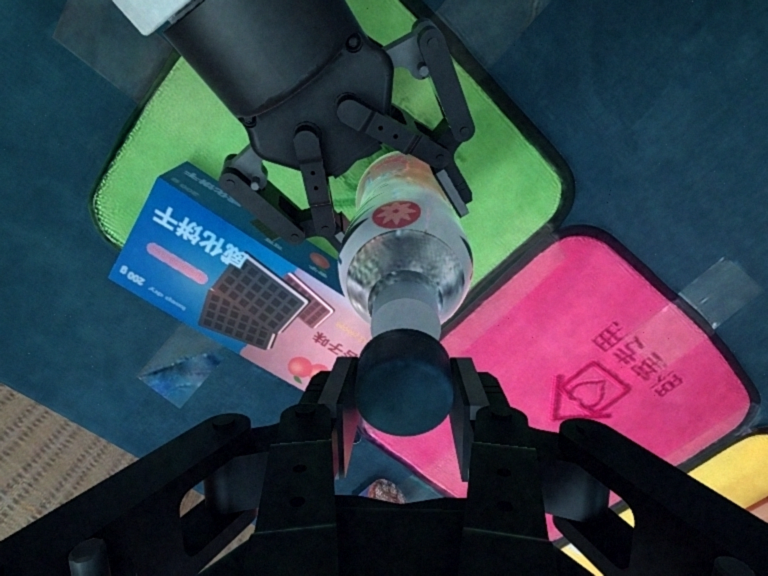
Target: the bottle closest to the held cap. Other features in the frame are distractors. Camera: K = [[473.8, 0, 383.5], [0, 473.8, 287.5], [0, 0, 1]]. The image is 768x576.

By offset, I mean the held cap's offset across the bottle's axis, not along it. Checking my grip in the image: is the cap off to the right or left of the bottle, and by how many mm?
Left, 0.6 mm
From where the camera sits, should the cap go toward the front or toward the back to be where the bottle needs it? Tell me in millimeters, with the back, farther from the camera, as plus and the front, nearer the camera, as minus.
-1.6 mm
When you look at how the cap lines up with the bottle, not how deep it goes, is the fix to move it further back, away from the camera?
No
